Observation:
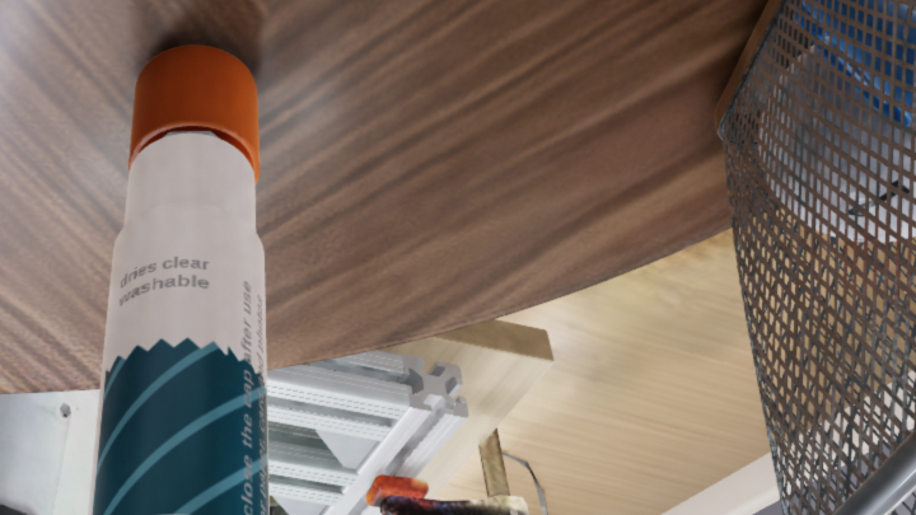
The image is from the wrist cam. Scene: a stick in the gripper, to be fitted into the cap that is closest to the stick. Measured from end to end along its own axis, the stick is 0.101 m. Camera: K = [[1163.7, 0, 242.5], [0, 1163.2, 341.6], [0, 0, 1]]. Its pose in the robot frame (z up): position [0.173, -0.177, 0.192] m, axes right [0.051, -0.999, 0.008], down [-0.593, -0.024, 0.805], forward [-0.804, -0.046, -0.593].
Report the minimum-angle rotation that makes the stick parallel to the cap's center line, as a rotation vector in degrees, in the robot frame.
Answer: [1, -4, 0]
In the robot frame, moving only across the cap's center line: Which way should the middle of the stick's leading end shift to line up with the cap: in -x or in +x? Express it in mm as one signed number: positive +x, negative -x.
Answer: -11.7
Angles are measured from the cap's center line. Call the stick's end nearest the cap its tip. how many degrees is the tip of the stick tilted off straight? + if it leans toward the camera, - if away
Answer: -3.7°
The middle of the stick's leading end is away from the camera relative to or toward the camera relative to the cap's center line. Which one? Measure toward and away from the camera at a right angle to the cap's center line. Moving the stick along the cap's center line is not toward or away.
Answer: toward
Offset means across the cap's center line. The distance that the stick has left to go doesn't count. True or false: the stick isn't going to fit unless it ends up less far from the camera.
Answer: False
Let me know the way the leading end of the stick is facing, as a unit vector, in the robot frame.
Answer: [-0.06, -0.01, -1.00]
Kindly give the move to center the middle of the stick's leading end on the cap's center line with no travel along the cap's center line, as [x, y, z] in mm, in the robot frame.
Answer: [-11.7, -0.4, 0.0]
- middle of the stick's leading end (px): (192, 168)
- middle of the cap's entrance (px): (194, 169)
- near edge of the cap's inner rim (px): (195, 125)
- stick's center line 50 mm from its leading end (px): (184, 378)
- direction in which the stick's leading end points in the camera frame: [0.00, -0.77, 0.64]
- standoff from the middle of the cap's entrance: 11.2 mm
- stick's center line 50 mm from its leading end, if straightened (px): (186, 390)
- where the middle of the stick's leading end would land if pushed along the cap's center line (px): (193, 126)
